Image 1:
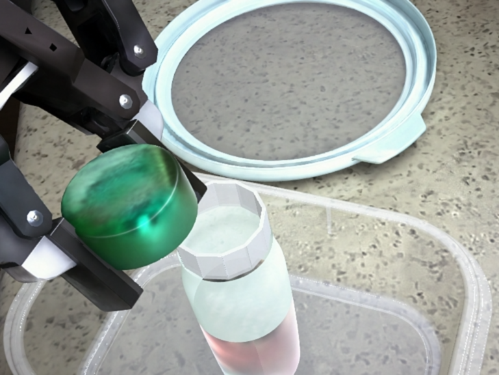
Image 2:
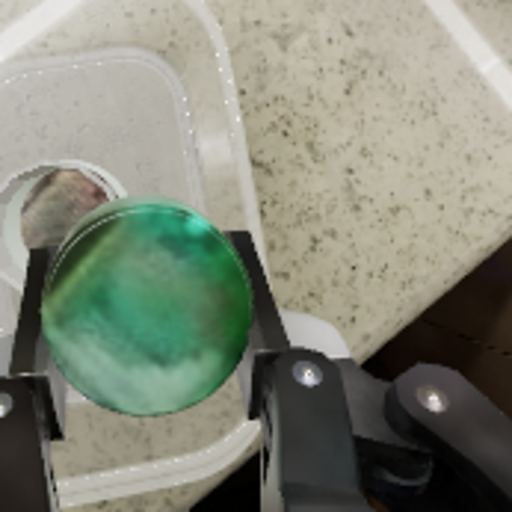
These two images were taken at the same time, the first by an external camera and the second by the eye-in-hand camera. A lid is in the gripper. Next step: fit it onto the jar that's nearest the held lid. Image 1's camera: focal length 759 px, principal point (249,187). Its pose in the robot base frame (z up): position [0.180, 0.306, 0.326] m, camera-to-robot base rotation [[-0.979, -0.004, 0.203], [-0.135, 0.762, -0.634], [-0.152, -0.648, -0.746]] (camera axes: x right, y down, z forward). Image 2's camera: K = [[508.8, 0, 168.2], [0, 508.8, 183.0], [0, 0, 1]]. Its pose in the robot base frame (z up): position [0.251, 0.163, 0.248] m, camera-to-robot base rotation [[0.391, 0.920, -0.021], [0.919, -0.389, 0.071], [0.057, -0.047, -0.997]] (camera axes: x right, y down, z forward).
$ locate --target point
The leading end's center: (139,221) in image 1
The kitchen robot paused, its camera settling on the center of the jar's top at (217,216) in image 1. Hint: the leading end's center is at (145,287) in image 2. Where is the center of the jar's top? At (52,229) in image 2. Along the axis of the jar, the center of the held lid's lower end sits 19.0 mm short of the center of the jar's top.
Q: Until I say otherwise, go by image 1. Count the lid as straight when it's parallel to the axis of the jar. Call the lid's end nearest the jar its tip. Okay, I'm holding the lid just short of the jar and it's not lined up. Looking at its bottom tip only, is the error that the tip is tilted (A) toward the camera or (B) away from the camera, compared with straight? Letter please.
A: A
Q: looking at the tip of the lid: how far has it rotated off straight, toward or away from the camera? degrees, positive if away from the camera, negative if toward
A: -4.6°
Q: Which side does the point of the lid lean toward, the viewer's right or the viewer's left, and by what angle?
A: The viewer's right, 6.0°
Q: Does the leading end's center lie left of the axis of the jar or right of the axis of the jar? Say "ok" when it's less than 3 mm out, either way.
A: Left
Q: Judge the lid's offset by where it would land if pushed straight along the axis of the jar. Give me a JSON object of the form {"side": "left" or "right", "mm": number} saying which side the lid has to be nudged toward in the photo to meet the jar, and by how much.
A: {"side": "right", "mm": 26}
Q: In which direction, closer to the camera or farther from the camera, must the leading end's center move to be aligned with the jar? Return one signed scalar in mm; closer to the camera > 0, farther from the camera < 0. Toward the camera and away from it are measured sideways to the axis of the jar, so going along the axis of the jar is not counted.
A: -6
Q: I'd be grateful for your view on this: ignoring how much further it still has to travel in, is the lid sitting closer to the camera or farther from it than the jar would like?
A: closer
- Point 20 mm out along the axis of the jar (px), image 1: (206,181)
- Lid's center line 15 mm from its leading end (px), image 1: (122,191)
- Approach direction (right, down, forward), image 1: [0.15, 0.65, 0.75]
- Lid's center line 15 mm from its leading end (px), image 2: (148,309)
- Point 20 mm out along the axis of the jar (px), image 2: (37,233)
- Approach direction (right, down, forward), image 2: [-0.06, 0.05, 1.00]
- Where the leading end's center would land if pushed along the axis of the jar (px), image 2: (144,276)
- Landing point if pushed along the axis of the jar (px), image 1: (153,254)
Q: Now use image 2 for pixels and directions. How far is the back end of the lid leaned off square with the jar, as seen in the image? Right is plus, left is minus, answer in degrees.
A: 1.5°
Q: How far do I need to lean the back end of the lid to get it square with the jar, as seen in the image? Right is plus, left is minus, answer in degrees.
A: -1.5°
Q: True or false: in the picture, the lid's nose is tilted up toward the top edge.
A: True
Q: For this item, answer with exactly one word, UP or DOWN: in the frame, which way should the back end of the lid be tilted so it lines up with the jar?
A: UP
